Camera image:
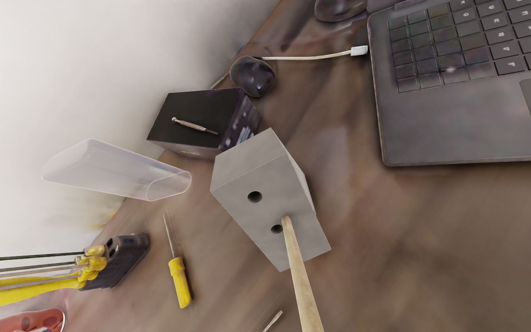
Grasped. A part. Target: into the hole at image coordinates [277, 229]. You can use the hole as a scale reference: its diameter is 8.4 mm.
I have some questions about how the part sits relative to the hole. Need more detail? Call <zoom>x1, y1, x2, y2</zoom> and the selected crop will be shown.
<zoom>240, 160, 340, 260</zoom>
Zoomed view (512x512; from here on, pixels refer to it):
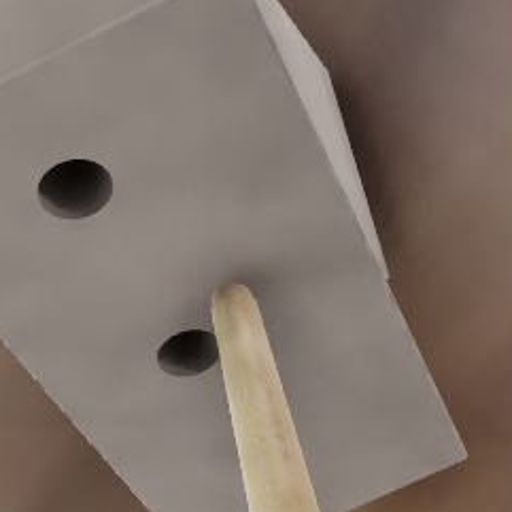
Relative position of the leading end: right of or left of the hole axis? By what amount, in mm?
7.1 mm right
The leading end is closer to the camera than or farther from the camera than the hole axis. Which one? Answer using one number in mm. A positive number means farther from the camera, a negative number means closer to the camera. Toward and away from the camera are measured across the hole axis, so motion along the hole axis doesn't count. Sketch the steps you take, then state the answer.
Leading end at (230, 292), hole at (189, 353)
Gap along the axis ≈ 0.5 mm
Pushed straight in, it lands at (229, 289)
Its miss has a component of 49.3 px closer to the camera
Scale that way ≈ 5.51 px/mm
Offset = 49.3 / 5.51 = 8.9 mm
So: -8.9
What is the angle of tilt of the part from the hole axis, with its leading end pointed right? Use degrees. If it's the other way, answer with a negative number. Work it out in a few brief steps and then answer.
Leading end at (230, 292)
20 mm back along its center line: (265, 438)
If it were straight, that would be at (280, 435)
The difference has a component of 14.3 px left
At about 9.72 px/mm, that's 14.3 / 9.72 = 1.5 mm
Its back end leans asin(1.5 / 20) = 4° that way, so its leading end points right
So: 4
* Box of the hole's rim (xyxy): [157, 330, 221, 376]
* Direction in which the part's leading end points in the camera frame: [-0.09, -0.50, 0.86]
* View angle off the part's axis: 47 deg
